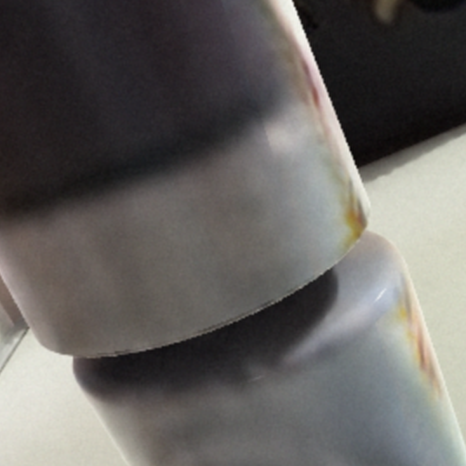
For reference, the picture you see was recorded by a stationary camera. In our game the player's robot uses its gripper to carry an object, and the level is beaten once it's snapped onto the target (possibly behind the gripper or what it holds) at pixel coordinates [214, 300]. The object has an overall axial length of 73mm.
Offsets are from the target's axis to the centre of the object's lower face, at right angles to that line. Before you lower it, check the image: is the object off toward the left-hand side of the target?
Yes
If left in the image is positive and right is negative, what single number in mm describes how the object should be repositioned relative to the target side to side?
-1.5 mm
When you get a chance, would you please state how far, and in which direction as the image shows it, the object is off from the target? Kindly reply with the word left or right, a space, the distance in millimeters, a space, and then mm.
left 1.5 mm
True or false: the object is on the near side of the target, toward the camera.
False
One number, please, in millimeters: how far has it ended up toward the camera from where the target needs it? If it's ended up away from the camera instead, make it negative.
-1.0 mm
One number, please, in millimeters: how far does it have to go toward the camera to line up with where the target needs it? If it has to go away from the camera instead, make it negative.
+1.0 mm
